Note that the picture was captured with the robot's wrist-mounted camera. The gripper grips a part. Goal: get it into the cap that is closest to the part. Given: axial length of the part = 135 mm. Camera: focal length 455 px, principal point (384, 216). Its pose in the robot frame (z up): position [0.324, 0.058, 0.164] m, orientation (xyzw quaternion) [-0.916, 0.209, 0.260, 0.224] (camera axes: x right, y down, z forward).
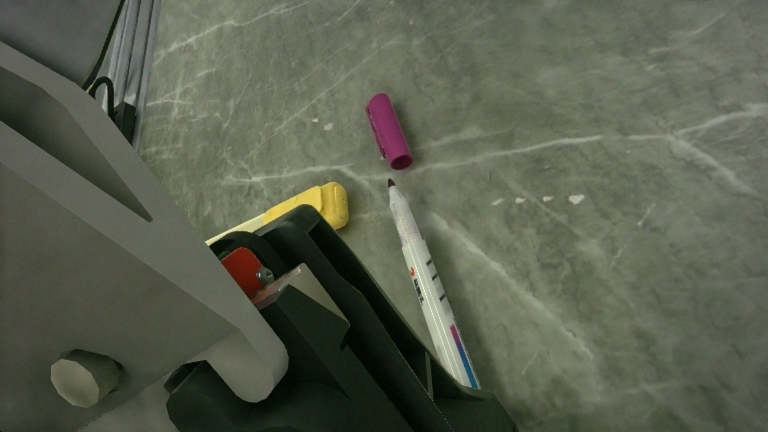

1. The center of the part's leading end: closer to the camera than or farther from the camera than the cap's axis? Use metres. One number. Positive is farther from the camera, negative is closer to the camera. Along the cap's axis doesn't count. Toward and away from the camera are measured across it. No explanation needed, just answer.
-0.003
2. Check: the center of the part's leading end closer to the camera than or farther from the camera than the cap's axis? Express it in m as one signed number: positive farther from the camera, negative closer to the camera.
-0.003
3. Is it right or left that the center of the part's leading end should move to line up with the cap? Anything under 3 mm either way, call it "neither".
right
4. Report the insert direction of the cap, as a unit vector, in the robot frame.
[0.00, 1.00, 0.00]
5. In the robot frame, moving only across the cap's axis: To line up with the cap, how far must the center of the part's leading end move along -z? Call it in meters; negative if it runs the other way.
0.006
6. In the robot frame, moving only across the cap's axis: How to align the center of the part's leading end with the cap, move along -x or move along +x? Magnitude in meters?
0.006 m +x
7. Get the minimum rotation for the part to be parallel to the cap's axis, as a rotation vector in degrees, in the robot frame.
[-1, 0, 0]
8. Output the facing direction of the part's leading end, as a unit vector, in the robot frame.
[0.00, 1.00, 0.02]
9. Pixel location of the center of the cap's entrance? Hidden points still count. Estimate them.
(401, 162)
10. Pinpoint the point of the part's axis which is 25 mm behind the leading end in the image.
(405, 225)
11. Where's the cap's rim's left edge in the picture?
(392, 166)
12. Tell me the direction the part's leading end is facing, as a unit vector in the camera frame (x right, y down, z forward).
[-0.28, -0.82, 0.50]
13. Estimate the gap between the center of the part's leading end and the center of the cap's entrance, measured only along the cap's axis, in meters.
0.008
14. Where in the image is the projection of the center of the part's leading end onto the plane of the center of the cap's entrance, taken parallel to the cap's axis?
(384, 165)
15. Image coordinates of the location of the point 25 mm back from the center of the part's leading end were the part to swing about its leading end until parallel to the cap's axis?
(405, 224)
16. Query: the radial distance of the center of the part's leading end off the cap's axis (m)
0.008
